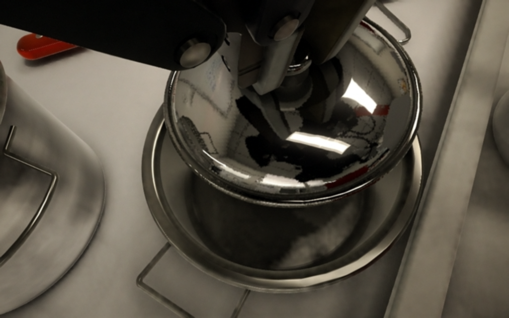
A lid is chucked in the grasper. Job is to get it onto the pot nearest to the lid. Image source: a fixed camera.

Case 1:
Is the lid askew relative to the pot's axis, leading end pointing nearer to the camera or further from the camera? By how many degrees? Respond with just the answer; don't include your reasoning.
Further, 1.0°

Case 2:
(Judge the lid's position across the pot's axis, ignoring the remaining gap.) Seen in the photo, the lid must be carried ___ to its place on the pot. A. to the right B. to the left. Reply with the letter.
B

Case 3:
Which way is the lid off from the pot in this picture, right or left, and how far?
Right, 3.5 mm

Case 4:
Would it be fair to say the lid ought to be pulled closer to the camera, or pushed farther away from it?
pulled

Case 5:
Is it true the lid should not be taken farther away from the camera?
Yes

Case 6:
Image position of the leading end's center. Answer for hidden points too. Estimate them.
[287, 88]

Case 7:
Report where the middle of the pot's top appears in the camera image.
[277, 141]

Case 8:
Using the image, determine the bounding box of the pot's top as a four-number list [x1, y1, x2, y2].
[140, 43, 425, 292]

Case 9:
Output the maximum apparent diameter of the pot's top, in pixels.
285 px

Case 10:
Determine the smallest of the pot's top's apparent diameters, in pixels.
249 px

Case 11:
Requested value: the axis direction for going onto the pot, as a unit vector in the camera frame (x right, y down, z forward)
[0.07, 0.46, 0.88]

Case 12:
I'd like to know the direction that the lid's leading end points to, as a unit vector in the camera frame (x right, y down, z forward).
[0.09, 0.45, 0.89]

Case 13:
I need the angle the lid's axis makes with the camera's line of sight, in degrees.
39.8°

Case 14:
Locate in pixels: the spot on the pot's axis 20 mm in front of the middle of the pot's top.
[276, 106]

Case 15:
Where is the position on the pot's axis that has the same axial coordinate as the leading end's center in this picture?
[276, 137]

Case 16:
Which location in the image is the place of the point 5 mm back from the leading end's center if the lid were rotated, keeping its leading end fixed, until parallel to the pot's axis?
[287, 79]

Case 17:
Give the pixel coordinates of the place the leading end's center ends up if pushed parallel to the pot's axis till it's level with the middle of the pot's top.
[287, 92]
